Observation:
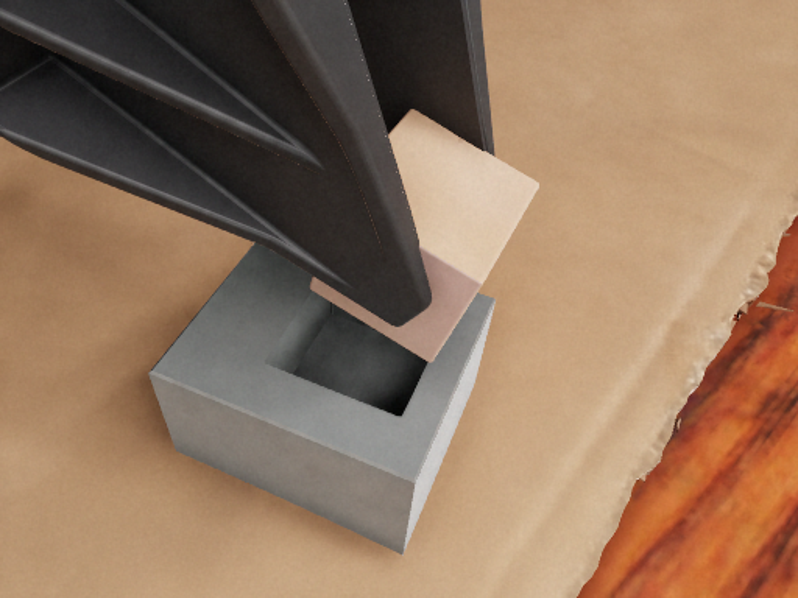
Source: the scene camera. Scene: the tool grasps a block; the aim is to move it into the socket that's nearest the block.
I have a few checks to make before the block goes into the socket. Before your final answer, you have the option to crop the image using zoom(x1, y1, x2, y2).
zoom(190, 90, 590, 490)
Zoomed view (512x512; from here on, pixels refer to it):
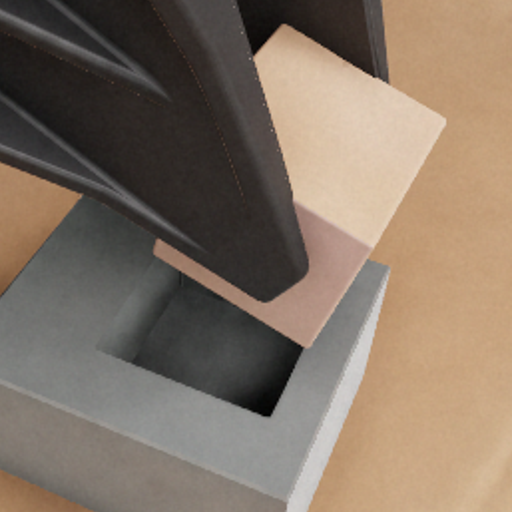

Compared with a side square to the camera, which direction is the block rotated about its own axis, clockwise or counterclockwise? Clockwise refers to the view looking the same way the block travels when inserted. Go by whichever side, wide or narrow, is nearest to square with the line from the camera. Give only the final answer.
Clockwise

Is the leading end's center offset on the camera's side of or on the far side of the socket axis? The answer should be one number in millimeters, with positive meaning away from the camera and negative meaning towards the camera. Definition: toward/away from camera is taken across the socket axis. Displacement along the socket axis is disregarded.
10

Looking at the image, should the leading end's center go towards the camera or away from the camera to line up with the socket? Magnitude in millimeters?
Towards, 10 mm

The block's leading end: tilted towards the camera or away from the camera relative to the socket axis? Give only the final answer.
Away

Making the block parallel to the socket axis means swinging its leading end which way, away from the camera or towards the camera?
Towards

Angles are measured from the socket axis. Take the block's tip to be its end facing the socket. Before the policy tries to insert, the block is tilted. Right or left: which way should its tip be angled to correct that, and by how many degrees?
Right, 12 degrees

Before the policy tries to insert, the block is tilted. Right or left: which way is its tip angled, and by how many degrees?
Left, 12 degrees

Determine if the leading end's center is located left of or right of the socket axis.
Right

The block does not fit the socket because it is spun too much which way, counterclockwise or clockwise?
clockwise

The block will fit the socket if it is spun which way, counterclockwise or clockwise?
counterclockwise

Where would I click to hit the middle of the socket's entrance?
(220, 312)

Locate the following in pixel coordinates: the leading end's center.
(270, 241)

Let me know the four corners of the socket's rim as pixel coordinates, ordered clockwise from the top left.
(179, 222), (337, 278), (269, 418), (92, 349)

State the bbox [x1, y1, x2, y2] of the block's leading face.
[150, 145, 378, 351]

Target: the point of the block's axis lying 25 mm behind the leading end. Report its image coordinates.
(316, 144)

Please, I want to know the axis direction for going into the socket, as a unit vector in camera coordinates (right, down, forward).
[-0.06, 0.66, 0.75]

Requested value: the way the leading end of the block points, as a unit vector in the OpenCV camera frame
[-0.26, 0.53, 0.81]

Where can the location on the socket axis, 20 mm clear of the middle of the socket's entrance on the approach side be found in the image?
(224, 227)

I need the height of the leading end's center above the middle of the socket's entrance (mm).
6 mm

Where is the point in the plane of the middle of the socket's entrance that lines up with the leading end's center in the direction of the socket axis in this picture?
(267, 267)
